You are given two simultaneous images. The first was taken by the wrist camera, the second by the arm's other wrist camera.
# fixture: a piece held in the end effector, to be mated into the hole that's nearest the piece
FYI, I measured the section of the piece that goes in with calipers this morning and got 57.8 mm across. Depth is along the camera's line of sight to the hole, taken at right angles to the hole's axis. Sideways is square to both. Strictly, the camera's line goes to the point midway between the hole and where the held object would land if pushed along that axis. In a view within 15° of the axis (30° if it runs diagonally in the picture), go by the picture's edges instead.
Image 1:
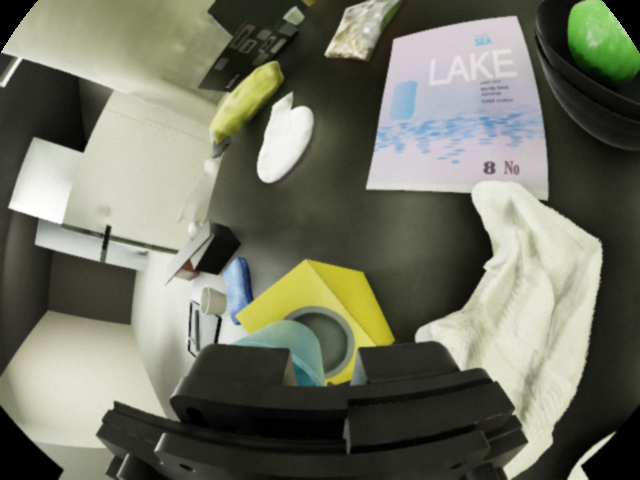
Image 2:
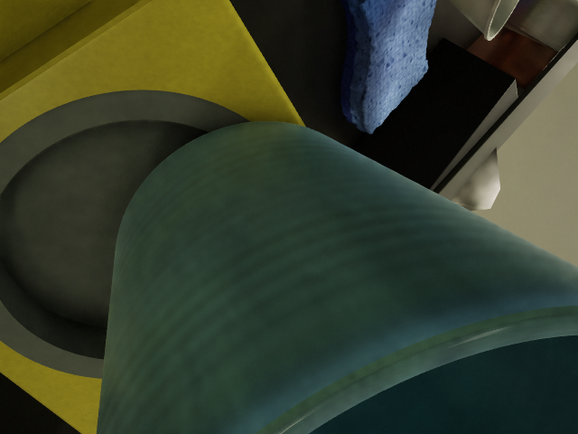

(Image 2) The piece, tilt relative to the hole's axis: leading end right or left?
left

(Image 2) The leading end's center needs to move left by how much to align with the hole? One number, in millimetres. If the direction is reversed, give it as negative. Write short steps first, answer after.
Leading end at (251, 245), hole at (142, 252)
Gap along the axis ≈ 3.0 mm
Pushed straight in, it lands at (248, 237)
Its miss has a component of 105.7 px right
Scale that way ≈ 4.9 px/mm
Offset = 105.7 / 4.9 = 21.6 mm
Final answer: 21.6

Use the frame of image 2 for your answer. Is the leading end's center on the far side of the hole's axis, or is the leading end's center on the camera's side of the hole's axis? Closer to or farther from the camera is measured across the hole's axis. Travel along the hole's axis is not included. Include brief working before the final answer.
Image 2: leading end at (251, 245), hole at (142, 252)
Image 1: leading end at (288, 349), hole at (314, 345)
Let g be the gap along the axis, d the offset away from image 2's camera, and s the offset to the right in image 2
s ≈ 21.6 mm
In image 2 it looks 2.0 mm out along the axis: 0.58 g + 0.81 d - 0.11 s = 2.0
In image 1 it looks 8.9 mm out along the axis: 0.32 g - 0.81 d + 0.49 s = 8.9
Solving: g = 3.0 mm, d = 3.3 mm
Final answer: far side

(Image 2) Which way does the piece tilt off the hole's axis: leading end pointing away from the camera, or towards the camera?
away
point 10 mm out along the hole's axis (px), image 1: (313, 348)
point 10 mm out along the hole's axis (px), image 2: (147, 282)
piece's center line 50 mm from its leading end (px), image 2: (342, 410)
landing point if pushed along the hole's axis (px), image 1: (289, 347)
